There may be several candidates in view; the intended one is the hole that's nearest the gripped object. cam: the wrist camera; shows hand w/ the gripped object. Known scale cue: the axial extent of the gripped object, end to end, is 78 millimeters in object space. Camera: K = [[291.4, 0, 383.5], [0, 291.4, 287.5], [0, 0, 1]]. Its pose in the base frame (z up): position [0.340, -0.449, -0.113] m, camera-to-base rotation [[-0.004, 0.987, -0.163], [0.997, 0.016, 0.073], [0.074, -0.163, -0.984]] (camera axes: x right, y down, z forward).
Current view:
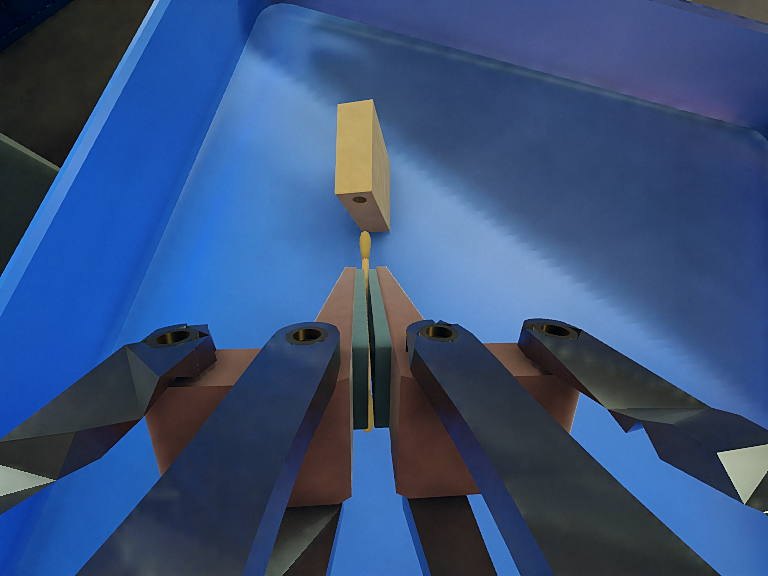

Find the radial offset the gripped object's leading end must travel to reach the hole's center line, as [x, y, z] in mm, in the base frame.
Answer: [0.0, -2.5, 4.0]
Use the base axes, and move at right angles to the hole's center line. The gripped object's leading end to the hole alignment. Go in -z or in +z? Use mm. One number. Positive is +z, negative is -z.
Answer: +4.0
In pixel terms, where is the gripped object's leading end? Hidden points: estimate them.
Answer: [365, 231]
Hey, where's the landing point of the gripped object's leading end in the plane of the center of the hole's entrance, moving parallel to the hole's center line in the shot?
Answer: [365, 204]
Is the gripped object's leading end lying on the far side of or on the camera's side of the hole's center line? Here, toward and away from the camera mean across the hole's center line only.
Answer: Far side
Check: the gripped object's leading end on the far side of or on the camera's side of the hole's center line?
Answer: Far side
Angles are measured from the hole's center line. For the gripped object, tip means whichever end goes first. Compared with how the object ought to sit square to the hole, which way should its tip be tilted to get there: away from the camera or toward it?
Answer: Toward it
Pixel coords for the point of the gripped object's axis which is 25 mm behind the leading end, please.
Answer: [365, 286]
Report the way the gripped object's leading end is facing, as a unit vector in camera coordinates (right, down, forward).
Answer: [-0.03, -0.94, 0.35]
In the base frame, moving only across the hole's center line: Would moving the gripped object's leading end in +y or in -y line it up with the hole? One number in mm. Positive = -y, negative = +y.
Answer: +2.5
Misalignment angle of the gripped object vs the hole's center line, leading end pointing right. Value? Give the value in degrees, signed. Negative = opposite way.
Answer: -1
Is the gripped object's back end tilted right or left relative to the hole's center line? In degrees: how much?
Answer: 1° right
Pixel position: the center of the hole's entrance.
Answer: [359, 199]
